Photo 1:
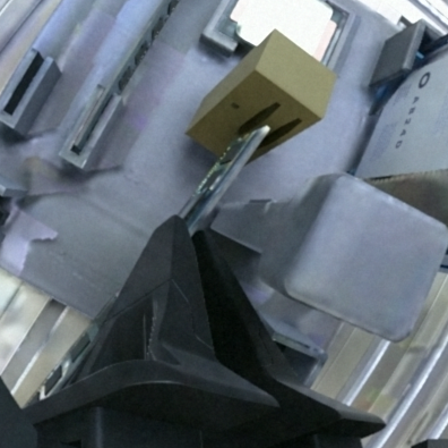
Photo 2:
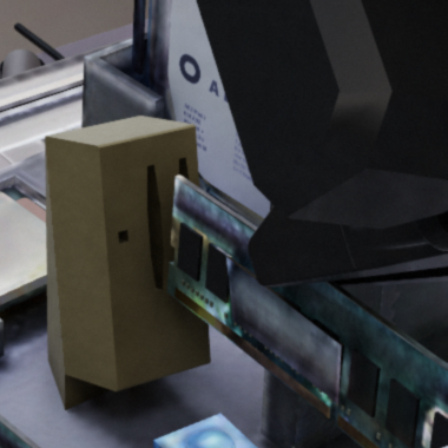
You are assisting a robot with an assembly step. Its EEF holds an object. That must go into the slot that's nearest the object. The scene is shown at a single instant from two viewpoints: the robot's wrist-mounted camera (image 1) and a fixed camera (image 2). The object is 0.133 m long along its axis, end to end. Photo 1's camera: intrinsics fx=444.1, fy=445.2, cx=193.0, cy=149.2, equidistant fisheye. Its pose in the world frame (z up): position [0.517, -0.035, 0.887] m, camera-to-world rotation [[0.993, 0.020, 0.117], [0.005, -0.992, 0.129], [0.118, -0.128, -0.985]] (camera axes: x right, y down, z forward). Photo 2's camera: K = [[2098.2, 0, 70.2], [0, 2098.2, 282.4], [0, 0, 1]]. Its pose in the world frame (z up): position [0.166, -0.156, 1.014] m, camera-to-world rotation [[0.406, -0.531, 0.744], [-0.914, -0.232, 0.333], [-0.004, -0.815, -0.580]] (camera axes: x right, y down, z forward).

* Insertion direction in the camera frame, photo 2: [-0.59, -0.16, 0.79]
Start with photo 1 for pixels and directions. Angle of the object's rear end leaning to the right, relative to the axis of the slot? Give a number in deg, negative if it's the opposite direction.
-12
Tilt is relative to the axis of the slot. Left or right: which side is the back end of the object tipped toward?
Left
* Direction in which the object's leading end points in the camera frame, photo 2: [-0.46, -0.40, 0.79]
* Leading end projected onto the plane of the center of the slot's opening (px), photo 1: x=255, y=121
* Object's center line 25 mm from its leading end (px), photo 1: x=209, y=188
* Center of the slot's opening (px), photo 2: x=155, y=228
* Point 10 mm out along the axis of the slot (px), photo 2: x=181, y=234
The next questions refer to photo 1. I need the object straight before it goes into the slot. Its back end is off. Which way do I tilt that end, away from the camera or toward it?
Toward the camera.
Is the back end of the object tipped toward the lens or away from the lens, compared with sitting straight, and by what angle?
Away from the lens, 9°
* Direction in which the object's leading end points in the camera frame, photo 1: [0.60, -0.74, 0.31]
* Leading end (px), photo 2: x=173, y=234
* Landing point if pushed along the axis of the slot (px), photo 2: x=155, y=230
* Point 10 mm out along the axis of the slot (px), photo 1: x=246, y=141
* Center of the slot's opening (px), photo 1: x=255, y=120
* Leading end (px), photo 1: x=249, y=135
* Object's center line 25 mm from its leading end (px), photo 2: x=228, y=275
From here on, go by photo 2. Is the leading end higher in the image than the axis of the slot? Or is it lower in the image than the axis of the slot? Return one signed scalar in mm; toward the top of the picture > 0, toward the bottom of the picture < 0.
-0.3
